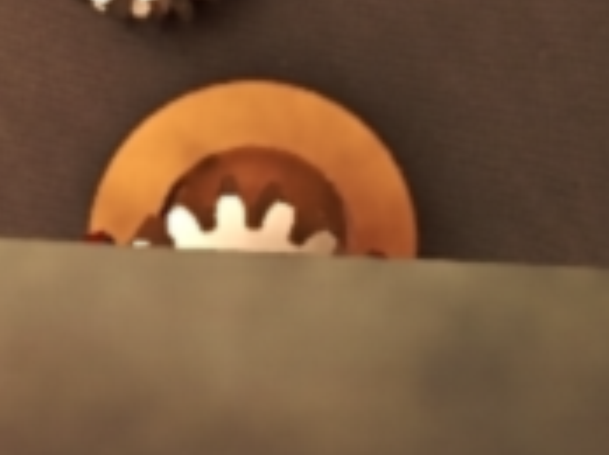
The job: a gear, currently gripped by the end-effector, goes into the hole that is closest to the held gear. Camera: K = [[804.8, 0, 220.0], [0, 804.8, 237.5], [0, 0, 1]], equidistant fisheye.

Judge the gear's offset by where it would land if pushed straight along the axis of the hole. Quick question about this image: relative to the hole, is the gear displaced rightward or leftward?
It's displaced leftward.

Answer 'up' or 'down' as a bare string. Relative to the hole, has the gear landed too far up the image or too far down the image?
down

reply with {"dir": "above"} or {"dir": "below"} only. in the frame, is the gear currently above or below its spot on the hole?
{"dir": "below"}

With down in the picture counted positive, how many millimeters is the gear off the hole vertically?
2.9 mm
